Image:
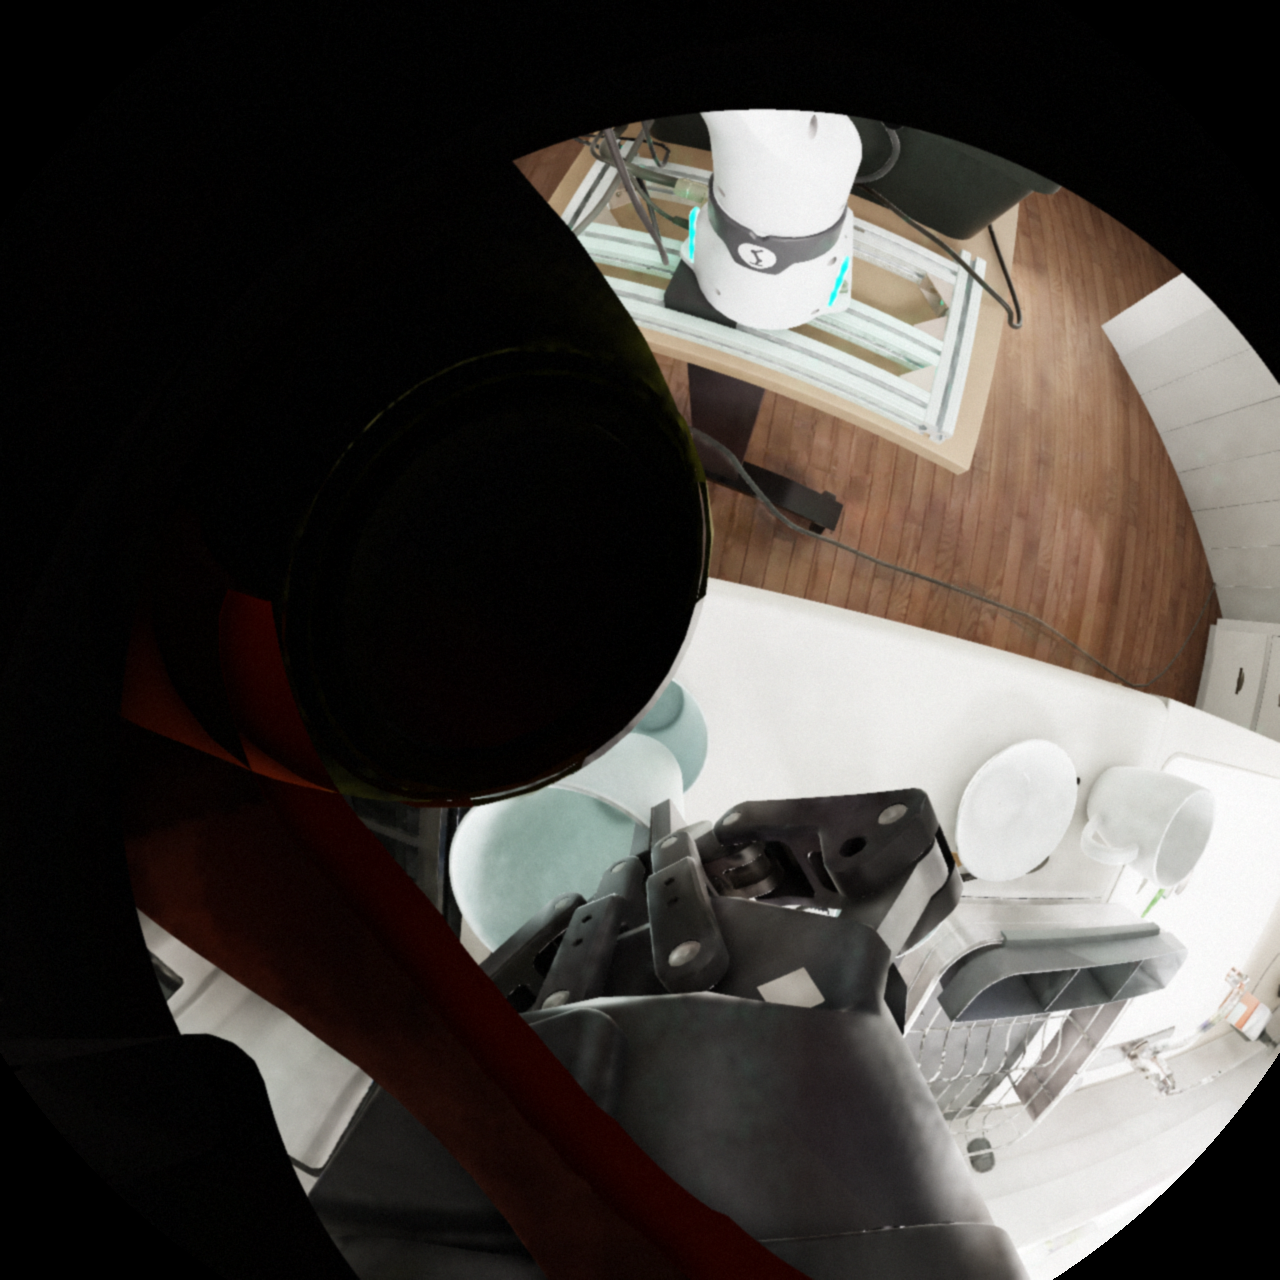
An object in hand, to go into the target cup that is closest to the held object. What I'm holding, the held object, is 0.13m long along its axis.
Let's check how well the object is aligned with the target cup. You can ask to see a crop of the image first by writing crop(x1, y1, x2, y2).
crop(480, 610, 860, 990)
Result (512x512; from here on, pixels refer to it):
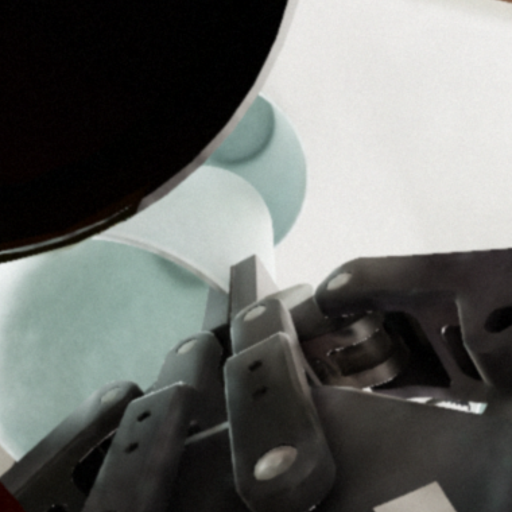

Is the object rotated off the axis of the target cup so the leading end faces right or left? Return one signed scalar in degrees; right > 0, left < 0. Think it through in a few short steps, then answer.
Leading end at x=207, y=227
50 mm back along its center line: x=179, y=273
If it were straight, that would be at x=191, y=274
The difference has a component of 11.1 px left
At about 2.8 px/mm, that's 11.1 / 2.8 = 4.0 mm
Its back end leans asin(4.0 / 50) = 5° that way, so its leading end points right
Answer: 5

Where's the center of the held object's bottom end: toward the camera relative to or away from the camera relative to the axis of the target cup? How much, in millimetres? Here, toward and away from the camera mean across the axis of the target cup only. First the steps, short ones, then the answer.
Leading end at x=207, y=227, target cup at x=205, y=177
Gap along the axis ≈ 8.0 mm
Pushed straight in, it lands at x=209, y=221
Its miss has a component of 40.1 px away from the camera
Scale that way ≈ 2.18 px/mm
Offset = 40.1 / 2.18 = 18.4 mm
Answer: Away, 18.4 mm

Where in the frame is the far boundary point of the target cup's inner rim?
x=173, y=262

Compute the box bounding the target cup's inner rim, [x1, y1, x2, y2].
[108, 78, 305, 268]

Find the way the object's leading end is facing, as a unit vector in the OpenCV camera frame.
[0.18, -0.08, 0.98]

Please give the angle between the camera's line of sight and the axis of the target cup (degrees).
17°

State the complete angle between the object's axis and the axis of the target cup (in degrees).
5°
